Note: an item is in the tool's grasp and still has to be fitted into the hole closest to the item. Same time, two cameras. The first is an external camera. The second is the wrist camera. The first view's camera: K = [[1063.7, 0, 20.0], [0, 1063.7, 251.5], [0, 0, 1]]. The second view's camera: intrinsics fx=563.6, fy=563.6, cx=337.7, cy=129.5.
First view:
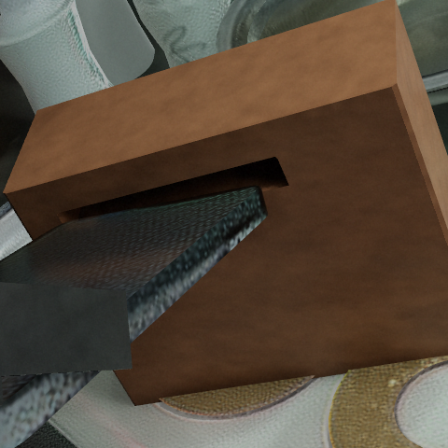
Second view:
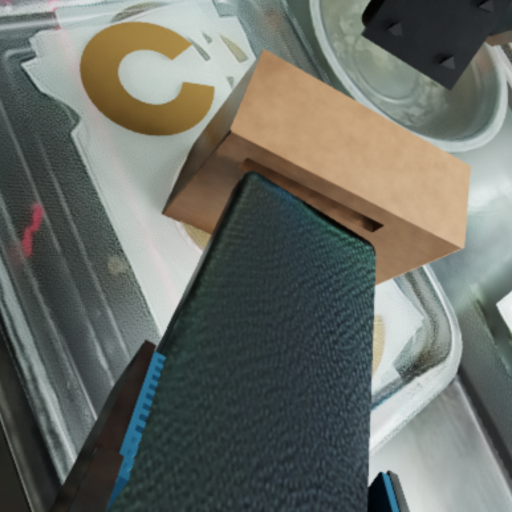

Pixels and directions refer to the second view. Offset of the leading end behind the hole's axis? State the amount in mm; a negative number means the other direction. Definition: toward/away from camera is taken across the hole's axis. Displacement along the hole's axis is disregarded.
-0.4
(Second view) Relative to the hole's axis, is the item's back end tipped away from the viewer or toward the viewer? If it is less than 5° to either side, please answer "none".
toward
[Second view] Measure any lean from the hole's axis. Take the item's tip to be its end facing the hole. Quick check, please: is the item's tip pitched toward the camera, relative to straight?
No
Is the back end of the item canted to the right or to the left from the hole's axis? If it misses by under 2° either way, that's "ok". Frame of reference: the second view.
ok
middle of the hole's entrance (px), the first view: (167, 200)
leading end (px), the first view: (163, 215)
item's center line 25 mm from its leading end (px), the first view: (130, 239)
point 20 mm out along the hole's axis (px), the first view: (158, 238)
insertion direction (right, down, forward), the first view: [0.24, -0.65, 0.72]
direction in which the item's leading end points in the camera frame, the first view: [0.52, -0.32, 0.79]
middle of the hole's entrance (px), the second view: (313, 197)
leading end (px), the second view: (309, 212)
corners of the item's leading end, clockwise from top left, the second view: (253, 168), (373, 242), (362, 253), (243, 180)
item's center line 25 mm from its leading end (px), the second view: (302, 245)
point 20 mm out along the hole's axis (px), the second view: (303, 232)
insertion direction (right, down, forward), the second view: [0.21, -0.77, 0.60]
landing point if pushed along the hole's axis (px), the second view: (314, 197)
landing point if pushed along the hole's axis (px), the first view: (167, 198)
